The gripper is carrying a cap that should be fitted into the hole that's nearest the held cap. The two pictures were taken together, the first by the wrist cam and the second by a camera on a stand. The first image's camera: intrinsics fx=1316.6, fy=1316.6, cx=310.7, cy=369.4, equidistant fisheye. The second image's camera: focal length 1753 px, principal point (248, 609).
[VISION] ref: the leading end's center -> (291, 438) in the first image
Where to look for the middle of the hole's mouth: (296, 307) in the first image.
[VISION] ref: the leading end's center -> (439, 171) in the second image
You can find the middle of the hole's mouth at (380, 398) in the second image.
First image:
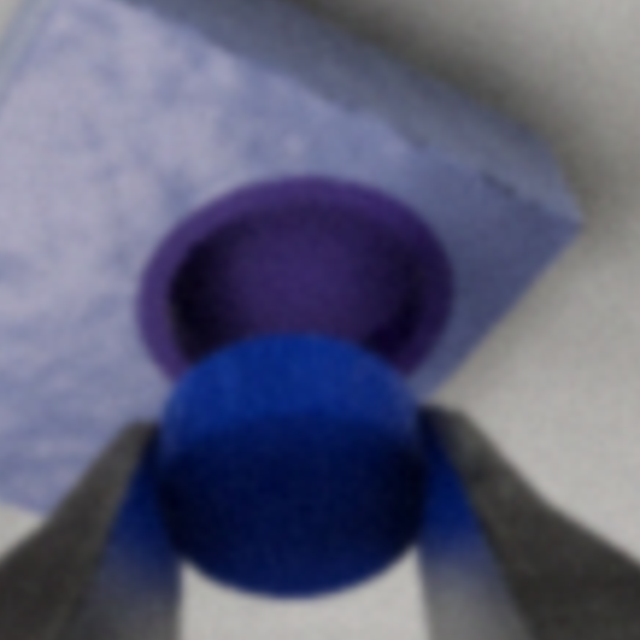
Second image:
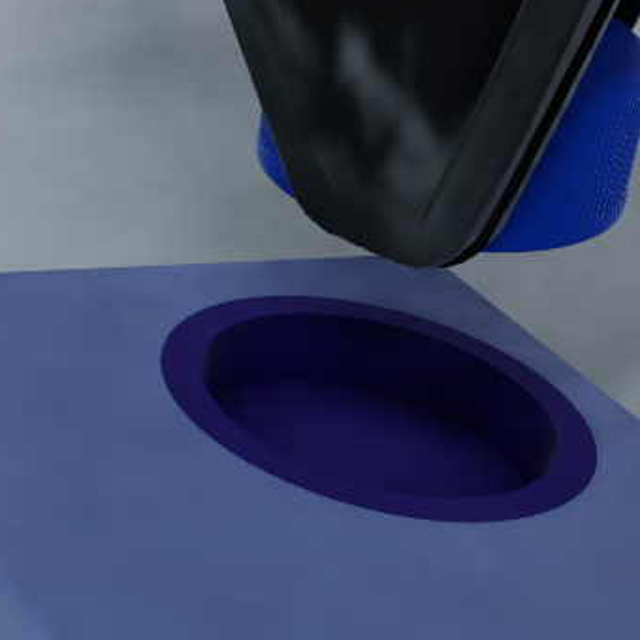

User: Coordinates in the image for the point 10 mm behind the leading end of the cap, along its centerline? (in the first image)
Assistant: (293, 499)
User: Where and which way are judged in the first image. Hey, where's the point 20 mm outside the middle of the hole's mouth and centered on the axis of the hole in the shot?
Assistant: (312, 418)
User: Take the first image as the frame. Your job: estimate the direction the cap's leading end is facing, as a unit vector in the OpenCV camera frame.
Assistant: [-0.03, -0.63, 0.77]
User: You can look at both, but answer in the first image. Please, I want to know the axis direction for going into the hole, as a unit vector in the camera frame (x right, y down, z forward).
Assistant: [-0.10, -0.68, 0.73]
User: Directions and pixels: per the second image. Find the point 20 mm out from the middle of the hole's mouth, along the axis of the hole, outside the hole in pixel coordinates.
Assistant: (439, 192)
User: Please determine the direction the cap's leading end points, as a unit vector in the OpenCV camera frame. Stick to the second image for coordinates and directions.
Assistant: [-0.11, 0.80, 0.59]
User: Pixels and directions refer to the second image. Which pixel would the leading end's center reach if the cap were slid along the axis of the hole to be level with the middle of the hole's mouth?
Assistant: (372, 410)
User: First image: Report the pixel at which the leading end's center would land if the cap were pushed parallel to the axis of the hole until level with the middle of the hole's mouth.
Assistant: (275, 311)
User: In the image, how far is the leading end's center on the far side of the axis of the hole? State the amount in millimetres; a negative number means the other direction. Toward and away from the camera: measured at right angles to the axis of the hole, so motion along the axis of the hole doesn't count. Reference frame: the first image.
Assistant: +0.1
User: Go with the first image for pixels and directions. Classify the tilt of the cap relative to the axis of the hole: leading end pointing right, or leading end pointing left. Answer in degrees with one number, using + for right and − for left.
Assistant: +4
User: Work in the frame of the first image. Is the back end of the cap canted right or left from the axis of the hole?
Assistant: Left
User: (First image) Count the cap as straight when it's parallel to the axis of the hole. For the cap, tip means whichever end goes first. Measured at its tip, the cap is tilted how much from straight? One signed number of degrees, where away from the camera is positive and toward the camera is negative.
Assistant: +4°
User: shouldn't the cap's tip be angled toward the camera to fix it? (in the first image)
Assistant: yes
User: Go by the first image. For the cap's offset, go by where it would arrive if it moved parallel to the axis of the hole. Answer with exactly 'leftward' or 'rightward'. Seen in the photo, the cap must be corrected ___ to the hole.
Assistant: rightward
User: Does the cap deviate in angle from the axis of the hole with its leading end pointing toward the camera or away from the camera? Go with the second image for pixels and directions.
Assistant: Away
